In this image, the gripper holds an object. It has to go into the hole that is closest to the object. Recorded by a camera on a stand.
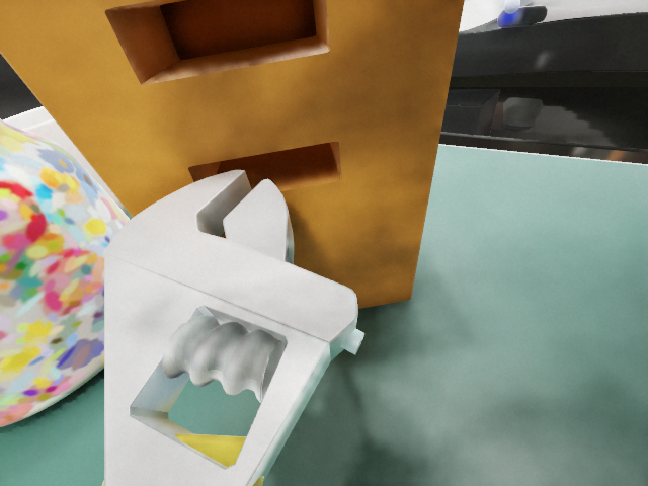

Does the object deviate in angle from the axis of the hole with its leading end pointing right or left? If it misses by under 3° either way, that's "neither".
right

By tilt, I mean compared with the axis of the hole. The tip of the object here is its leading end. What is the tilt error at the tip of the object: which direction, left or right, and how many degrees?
Right, 5°

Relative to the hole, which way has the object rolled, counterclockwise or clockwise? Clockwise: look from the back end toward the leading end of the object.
clockwise

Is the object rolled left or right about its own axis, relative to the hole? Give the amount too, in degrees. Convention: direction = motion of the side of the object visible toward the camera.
4° right

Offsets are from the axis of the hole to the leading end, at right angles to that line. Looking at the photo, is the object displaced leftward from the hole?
Yes

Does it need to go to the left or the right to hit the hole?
right

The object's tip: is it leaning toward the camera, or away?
toward

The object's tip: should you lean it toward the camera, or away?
away

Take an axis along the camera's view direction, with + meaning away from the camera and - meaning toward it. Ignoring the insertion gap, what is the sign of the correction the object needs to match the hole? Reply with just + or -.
-

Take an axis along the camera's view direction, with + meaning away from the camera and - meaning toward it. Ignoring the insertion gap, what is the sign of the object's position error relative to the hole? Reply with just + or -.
+

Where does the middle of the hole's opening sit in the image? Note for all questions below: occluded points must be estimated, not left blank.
(268, 174)

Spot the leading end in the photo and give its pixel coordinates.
(239, 183)

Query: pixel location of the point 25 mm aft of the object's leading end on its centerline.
(214, 259)

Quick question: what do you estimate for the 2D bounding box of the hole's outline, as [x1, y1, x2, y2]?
[185, 140, 342, 204]

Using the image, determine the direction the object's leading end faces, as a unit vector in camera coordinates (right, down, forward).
[0.03, -0.80, 0.60]

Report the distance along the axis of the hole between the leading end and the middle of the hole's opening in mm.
2 mm

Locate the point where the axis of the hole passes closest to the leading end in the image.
(268, 178)

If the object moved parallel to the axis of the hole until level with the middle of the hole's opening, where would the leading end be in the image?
(240, 179)

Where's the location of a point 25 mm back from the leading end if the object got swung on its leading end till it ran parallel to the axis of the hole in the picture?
(226, 245)

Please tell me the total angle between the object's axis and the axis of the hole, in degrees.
13
